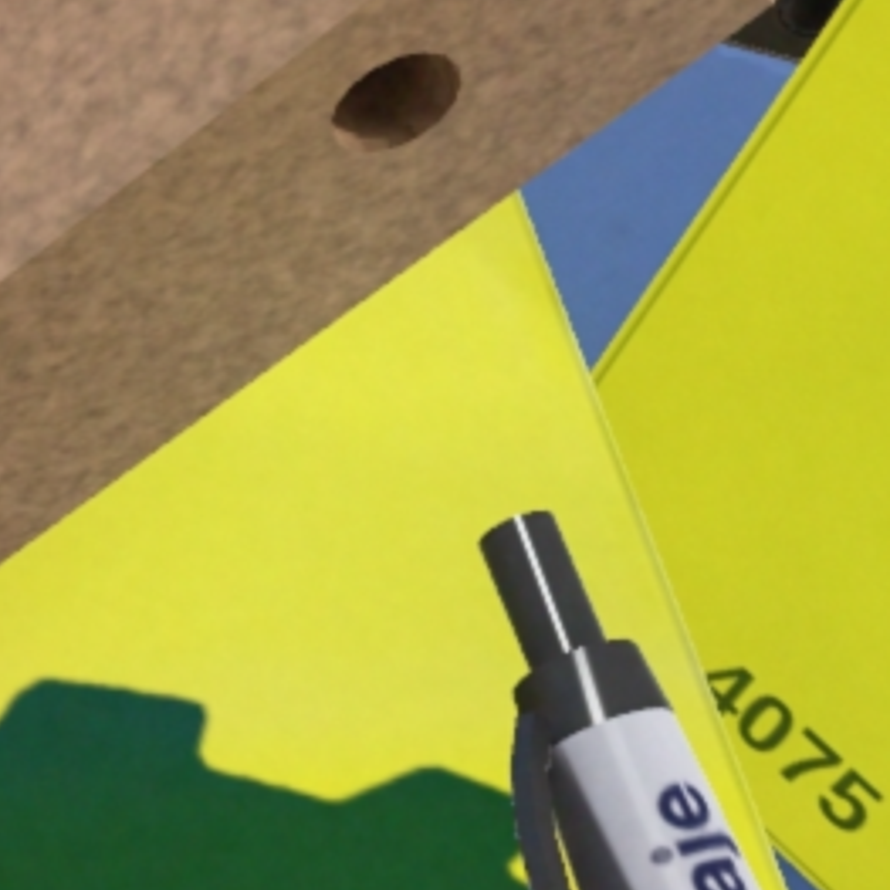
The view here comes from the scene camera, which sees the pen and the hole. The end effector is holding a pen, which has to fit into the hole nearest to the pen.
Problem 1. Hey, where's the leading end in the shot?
(515, 530)
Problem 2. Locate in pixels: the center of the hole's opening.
(396, 103)
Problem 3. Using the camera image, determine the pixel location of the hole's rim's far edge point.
(414, 139)
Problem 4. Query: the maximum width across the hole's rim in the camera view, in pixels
141
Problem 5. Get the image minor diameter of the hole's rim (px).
80
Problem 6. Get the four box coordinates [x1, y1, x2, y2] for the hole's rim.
[330, 53, 461, 152]
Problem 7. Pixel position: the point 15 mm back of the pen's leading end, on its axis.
(604, 742)
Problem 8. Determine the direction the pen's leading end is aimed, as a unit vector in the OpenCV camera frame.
[-0.33, -0.87, 0.36]
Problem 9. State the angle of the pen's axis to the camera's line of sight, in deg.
71
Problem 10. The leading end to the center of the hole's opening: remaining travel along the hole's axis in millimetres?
29 mm
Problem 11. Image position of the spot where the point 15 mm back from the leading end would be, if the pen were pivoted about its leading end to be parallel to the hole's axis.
(618, 725)
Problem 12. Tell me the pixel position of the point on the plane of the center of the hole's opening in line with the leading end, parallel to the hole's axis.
(339, 194)
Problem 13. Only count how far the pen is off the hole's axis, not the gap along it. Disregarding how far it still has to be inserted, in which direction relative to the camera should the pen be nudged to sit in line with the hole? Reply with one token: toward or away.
toward
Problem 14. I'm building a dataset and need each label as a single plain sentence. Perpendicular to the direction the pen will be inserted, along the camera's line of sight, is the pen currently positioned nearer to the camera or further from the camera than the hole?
It is positioned further from the camera.
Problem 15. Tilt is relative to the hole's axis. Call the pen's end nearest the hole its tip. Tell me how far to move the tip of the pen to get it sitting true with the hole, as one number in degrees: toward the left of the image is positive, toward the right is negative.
5°
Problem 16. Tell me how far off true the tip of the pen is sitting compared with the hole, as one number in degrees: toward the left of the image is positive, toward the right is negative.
-5°
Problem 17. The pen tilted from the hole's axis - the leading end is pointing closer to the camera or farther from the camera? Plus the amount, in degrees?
7 degrees closer
